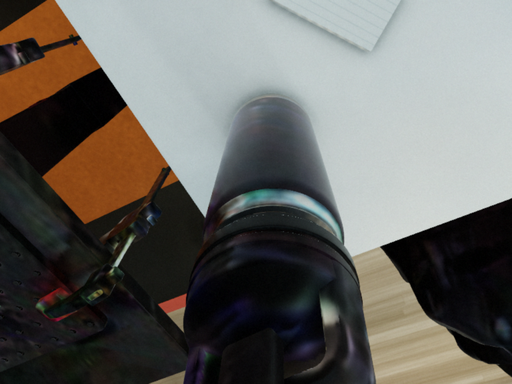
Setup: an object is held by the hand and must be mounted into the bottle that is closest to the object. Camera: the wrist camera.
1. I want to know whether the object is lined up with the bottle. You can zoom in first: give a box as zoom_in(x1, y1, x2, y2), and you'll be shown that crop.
zoom_in(120, 120, 360, 360)
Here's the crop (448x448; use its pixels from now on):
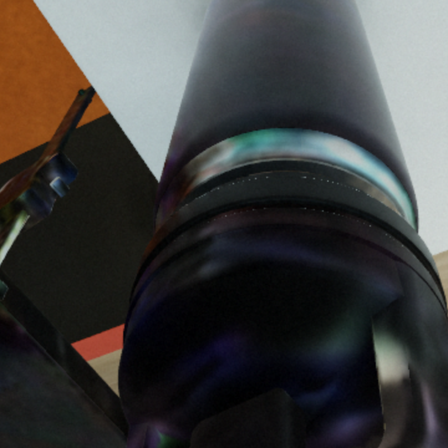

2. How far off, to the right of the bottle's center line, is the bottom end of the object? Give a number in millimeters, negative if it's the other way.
0

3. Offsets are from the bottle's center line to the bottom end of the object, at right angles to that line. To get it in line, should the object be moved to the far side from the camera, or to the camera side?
To the far side from the camera, 13 mm.

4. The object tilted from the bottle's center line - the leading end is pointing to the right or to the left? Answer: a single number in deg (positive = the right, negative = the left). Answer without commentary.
+1

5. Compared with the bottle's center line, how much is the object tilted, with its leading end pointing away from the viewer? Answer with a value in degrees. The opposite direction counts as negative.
+1

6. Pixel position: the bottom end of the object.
(286, 285)

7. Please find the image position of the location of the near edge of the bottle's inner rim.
(283, 169)

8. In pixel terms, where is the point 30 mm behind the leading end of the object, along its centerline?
(285, 372)

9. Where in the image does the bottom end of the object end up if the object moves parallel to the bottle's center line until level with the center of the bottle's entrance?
(286, 235)
